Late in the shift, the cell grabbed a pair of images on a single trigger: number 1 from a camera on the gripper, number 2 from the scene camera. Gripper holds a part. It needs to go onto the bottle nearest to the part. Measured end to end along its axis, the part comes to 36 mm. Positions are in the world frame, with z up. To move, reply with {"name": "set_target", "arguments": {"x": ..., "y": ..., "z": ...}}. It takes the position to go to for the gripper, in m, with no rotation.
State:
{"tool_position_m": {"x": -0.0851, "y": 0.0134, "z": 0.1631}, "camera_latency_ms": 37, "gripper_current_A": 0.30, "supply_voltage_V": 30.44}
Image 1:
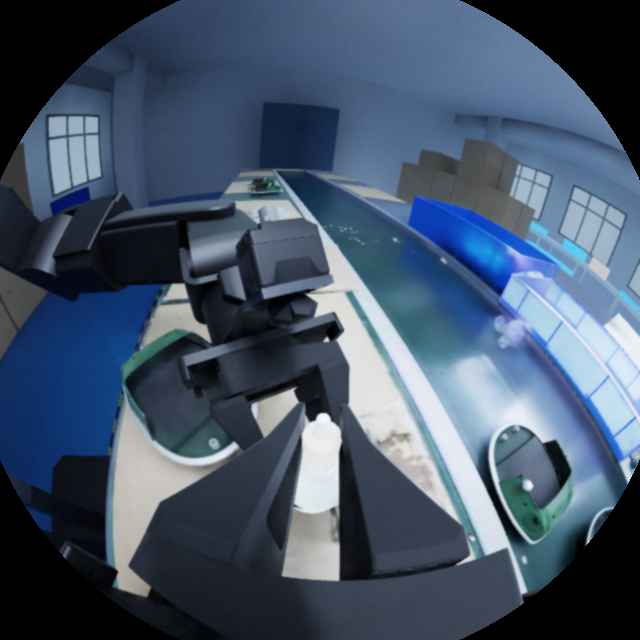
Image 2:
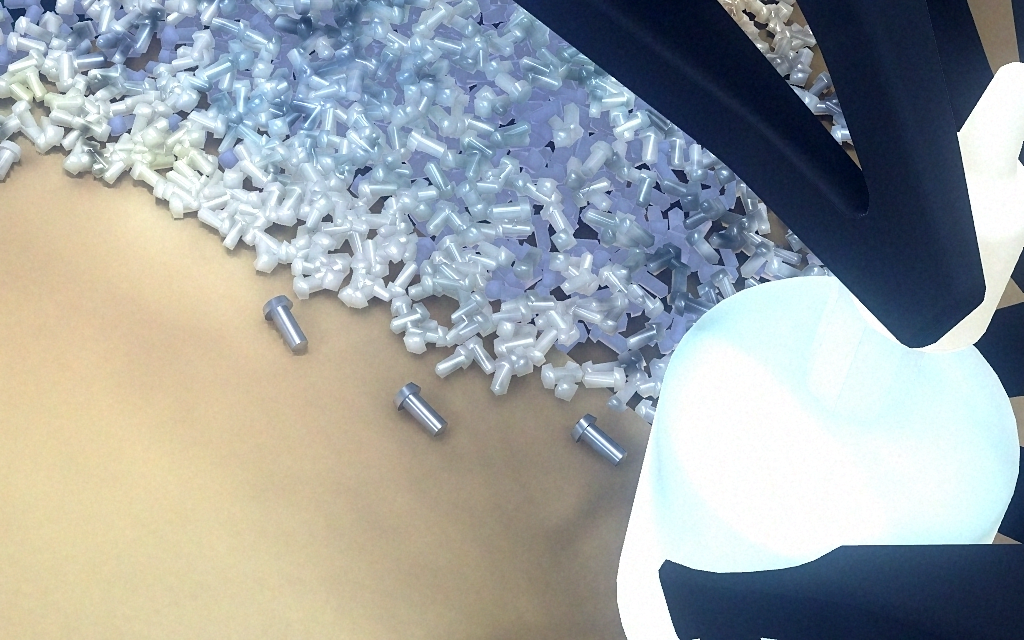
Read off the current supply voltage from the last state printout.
30.44 V

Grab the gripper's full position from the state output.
{"x": -0.0851, "y": 0.0134, "z": 0.1631}

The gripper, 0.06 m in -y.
{"name": "set_target", "arguments": {"x": -0.0851, "y": -0.0466, "z": 0.1631}}
